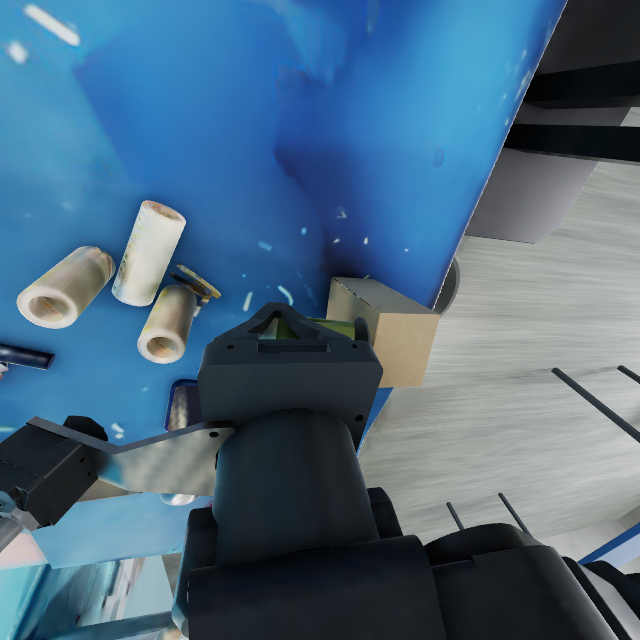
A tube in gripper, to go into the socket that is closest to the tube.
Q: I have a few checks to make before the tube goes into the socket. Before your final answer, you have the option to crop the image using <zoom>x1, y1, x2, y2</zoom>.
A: <zoom>240, 270, 380, 410</zoom>
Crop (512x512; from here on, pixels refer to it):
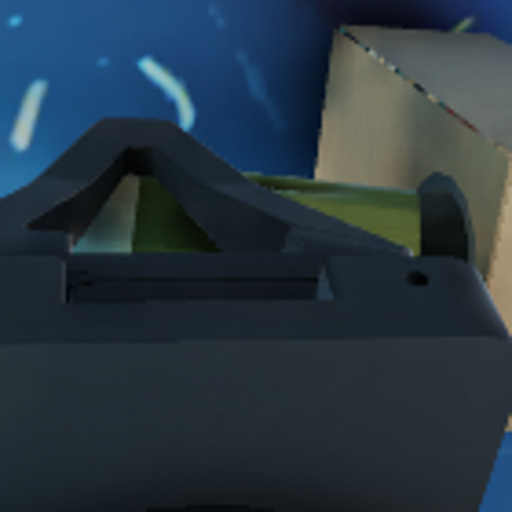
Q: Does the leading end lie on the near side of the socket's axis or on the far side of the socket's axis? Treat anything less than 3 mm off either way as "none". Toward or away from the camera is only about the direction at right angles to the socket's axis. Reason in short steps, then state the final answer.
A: Leading end at [406, 258], socket at [436, 260]
Gap along the axis ≈ 3.1 mm
Pushed straight in, it lands at [421, 258]
Its miss has a component of 15.0 px to the far side
Scale that way ≈ 2.17 px/mm
Offset = 15.0 / 2.17 = 6.9 mm
Answer: Far side
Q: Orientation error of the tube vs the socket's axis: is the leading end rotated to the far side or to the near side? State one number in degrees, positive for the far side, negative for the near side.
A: -13
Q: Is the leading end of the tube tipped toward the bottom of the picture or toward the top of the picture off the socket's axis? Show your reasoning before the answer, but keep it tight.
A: Leading end at [406, 258]
50 mm back along its center line: [139, 231]
If it were straight, that would be at [139, 258]
The difference has a component of 27.4 px toward the top of the picture
At about 5.57 px/mm, that's 27.4 / 5.57 = 4.9 mm
Its back end leans asin(4.9 / 50) = 6° that way, so its leading end points toward the bottom of the picture
Answer: Down
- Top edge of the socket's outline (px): [436, 184]
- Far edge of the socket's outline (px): [407, 260]
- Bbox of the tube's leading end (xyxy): [394, 191, 420, 326]
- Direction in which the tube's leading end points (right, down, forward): [0.99, 0.10, 0.05]
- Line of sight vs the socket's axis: 66°
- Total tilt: 14°
